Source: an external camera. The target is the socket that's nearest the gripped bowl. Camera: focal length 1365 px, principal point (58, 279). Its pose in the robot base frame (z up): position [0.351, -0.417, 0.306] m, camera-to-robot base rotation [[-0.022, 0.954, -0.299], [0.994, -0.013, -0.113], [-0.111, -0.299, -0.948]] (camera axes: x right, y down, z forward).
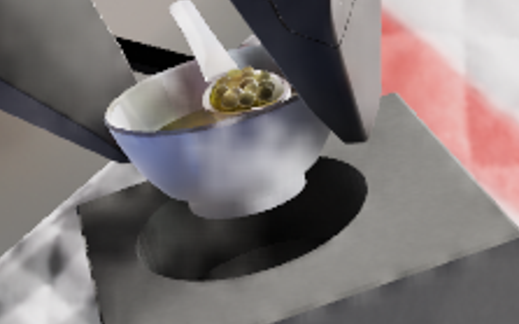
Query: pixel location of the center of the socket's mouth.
(249, 215)

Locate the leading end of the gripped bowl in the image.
(247, 193)

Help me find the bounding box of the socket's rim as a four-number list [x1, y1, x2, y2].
[136, 155, 367, 281]

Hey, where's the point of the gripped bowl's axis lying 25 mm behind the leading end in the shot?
(213, 58)

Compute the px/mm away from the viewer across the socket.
2.6

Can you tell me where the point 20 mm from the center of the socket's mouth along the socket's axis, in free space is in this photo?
(216, 113)

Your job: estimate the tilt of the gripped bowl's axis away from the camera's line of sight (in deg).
69.2 deg

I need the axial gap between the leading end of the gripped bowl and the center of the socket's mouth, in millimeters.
3.0 mm

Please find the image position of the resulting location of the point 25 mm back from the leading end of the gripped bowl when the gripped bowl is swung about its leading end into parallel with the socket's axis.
(206, 64)

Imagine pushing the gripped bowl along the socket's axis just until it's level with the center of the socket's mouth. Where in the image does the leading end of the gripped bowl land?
(252, 207)

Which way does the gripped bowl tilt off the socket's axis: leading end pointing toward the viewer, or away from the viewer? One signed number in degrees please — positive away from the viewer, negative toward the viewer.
-4.9

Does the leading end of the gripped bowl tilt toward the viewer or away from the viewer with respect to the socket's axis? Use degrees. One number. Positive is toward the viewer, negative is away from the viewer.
4.9

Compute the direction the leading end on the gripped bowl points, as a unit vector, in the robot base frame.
[0.72, 0.22, -0.65]

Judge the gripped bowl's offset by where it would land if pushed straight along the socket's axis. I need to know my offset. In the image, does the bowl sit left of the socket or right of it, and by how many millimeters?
Right of it, 0.8 mm

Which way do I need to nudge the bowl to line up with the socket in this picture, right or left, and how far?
Left, 0.8 mm

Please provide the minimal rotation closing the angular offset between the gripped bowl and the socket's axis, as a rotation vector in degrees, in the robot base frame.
[1, 5, 3]

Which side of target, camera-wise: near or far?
Far.

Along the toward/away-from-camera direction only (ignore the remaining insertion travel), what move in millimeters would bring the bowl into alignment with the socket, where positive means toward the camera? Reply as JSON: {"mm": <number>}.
{"mm": 2.3}

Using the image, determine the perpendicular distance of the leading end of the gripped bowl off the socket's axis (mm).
2.5 mm
